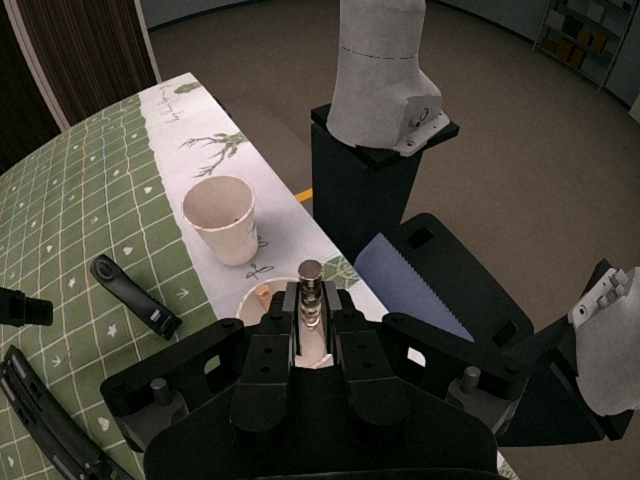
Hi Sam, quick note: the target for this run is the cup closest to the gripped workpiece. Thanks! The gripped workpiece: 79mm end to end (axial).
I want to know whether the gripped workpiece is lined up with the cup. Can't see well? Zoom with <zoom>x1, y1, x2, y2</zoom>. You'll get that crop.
<zoom>140, 180, 440, 480</zoom>
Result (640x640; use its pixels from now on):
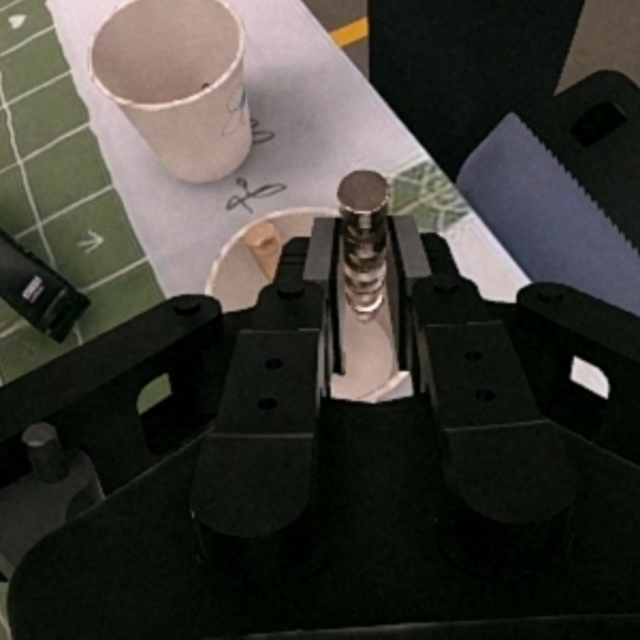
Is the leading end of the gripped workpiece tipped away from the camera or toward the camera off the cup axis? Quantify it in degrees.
Toward, 1 degree
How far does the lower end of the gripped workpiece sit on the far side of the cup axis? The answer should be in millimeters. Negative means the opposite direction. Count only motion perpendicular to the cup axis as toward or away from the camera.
-8
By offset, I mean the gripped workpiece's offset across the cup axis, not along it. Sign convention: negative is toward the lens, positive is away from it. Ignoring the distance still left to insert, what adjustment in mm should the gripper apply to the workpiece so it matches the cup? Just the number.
8
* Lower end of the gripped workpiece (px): (365, 312)
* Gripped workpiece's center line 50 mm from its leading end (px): (364, 248)
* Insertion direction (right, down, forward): [0.00, 0.57, 0.82]
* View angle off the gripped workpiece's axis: 19 degrees
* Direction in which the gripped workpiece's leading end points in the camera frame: [-0.02, 0.59, 0.81]
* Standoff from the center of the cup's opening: 5 mm
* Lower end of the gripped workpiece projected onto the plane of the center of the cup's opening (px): (365, 317)
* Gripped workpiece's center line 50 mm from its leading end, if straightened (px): (360, 251)
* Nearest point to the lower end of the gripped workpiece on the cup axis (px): (310, 299)
